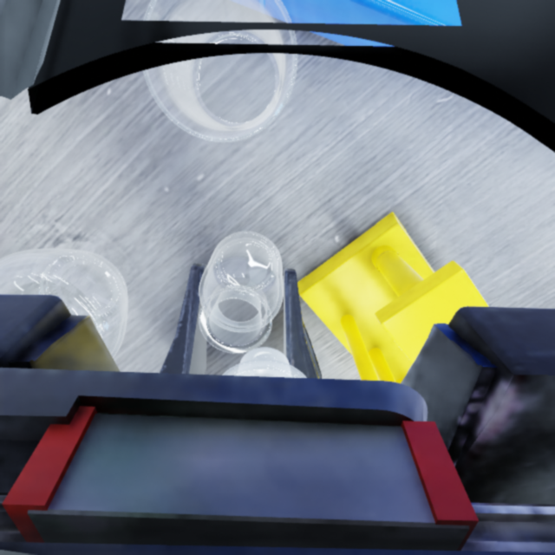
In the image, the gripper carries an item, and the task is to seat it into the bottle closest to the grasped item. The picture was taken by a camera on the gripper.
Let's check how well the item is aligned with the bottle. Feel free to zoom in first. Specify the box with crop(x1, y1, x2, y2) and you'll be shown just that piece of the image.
crop(210, 260, 380, 430)
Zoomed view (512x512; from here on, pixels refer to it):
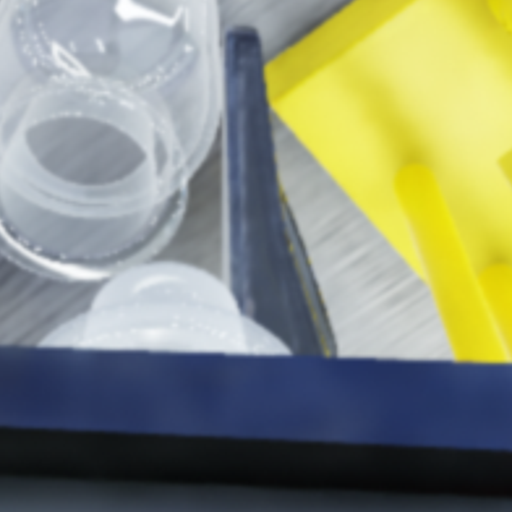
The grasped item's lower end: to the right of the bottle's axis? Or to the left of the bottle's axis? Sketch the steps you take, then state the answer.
Leading end at (164, 325), bottle at (76, 190)
Gap along the axis ≈ 15.7 mm
Pushed straight in, it lands at (167, 263)
Its miss has a component of 99.0 px to the right
Scale that way ≈ 6.63 px/mm
Offset = 99.0 / 6.63 = 14.9 mm
Final answer: Right
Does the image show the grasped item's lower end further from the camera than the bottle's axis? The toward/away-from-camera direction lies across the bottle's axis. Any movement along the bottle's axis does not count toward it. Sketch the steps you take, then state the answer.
Leading end at (164, 325), bottle at (76, 190)
Gap along the axis ≈ 15.7 mm
Pushed straight in, it lands at (167, 263)
Its miss has a component of 63.5 px further from the camera
Scale that way ≈ 5.75 px/mm
Offset = 63.5 / 5.75 = 11.0 mm
Final answer: Yes
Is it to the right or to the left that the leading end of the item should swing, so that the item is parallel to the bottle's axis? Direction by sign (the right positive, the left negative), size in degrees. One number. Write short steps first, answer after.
Leading end at (164, 325)
10 mm back along its center line: (163, 373)
If it were straight, that would be at (163, 370)
The difference has a component of 0.6 px to the right
At about 7.58 px/mm, that's 0.6 / 7.58 = 0.1 mm
Its tail end leans asin(0.1 / 10) = 1° that way, so its leading end points to the left
Final answer: +1
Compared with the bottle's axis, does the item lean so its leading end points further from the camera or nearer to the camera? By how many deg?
Nearer, 3°
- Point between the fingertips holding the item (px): (163, 364)
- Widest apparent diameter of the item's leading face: 154 px
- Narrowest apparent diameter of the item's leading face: 124 px
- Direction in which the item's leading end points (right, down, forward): [-0.01, -0.41, 0.91]
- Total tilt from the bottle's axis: 3°
